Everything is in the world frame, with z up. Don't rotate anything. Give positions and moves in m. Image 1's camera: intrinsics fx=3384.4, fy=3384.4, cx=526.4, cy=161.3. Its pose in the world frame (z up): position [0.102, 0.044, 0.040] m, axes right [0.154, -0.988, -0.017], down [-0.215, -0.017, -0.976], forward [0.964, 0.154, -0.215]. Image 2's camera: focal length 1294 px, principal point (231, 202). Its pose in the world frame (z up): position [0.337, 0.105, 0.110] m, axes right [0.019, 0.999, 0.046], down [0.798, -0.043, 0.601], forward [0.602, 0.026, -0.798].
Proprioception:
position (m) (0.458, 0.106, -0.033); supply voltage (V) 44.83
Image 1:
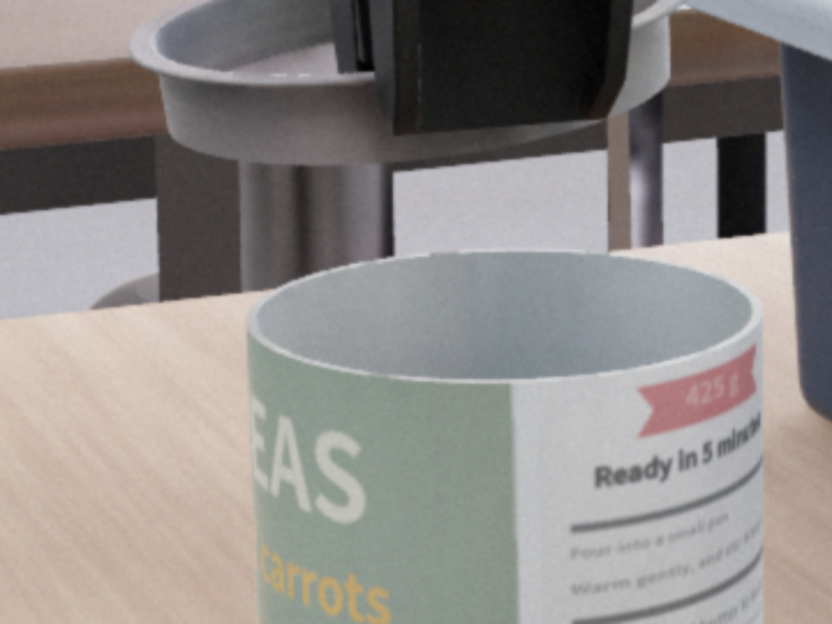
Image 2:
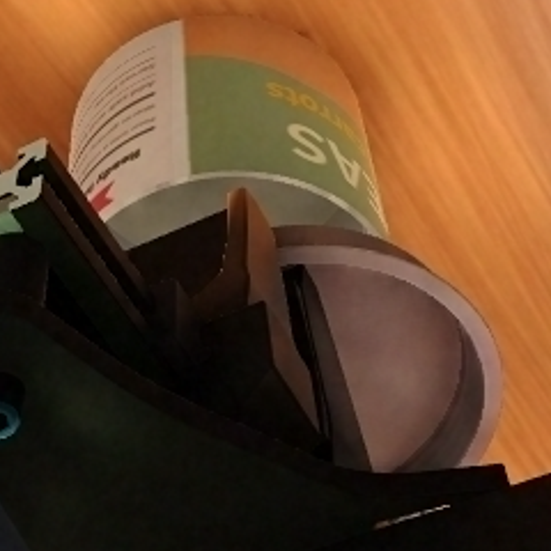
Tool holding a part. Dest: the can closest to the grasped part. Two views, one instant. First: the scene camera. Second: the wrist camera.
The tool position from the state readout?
(0.458, 0.106, -0.033)
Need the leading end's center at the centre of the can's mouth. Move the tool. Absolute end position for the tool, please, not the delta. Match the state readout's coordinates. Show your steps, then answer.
Now at (0.458, 0.106, -0.033)
Move by (0.011, -0.008, -0.029)
x: 0.458 + 0.011 = 0.469
y: 0.106 - 0.008 = 0.098
z: -0.033 - 0.029 = -0.062
So: (0.469, 0.098, -0.062)
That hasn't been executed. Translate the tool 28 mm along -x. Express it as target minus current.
(-0.028, 0.000, 0.000)
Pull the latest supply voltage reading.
44.83 V
